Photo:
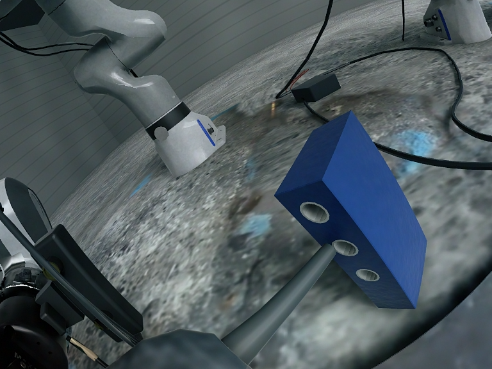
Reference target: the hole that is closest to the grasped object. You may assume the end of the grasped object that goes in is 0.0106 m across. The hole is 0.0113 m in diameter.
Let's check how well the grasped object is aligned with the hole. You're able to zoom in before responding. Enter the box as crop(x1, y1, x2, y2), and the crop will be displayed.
crop(280, 200, 390, 310)
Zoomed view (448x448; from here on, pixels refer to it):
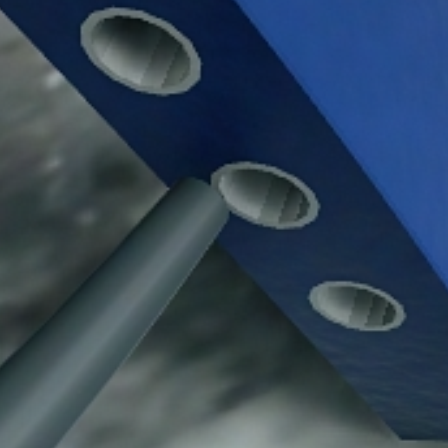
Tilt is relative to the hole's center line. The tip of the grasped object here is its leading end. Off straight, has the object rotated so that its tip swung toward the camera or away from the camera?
Away from the camera
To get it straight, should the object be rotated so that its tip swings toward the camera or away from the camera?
Toward the camera
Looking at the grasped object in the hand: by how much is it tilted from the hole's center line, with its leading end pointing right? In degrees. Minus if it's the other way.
14.2
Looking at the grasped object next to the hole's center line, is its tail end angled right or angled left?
Left
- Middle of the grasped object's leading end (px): (201, 200)
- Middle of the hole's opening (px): (264, 196)
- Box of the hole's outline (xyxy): [219, 168, 309, 223]
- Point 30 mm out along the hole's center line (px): (170, 430)
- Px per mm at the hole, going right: 8.4
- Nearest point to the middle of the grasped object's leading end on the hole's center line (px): (254, 222)
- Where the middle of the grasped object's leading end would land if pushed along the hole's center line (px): (211, 175)
